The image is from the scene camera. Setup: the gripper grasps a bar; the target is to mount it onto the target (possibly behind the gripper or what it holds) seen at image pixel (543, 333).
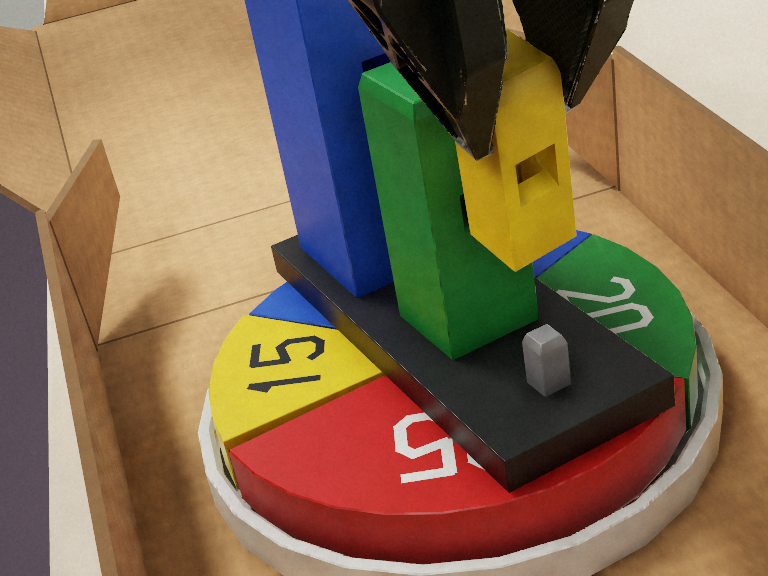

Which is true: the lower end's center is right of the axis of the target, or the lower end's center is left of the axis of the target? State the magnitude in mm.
1.7 mm left
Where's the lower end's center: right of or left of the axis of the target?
left
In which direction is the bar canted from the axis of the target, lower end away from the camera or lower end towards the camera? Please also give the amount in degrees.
10° away
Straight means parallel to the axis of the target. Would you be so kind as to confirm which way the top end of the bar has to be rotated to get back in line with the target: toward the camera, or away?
Away
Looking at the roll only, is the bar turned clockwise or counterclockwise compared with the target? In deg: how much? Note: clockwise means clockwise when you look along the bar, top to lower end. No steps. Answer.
1° counterclockwise
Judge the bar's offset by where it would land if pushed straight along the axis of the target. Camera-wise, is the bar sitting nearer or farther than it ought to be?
nearer
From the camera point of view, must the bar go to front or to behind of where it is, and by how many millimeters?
To behind, 1.8 mm
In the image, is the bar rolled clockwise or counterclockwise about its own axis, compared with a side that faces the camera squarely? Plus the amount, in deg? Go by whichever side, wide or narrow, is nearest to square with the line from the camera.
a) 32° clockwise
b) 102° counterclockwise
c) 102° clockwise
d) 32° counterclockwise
d
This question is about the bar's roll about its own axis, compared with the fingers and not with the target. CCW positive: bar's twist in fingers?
+2°
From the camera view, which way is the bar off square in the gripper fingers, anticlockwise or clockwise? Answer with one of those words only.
anticlockwise
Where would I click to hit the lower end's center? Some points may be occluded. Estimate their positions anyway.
(523, 235)
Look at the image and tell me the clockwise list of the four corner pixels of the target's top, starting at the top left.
(522, 332), (547, 321), (564, 334), (539, 346)
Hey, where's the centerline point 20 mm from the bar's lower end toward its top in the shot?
(511, 149)
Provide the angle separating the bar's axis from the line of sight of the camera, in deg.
48
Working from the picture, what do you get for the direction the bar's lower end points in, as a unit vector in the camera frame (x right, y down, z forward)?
[0.17, 0.71, 0.68]
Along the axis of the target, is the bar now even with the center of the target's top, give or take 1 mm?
no
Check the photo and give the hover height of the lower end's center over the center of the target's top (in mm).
23.6
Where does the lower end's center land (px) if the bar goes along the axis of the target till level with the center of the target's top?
(535, 340)
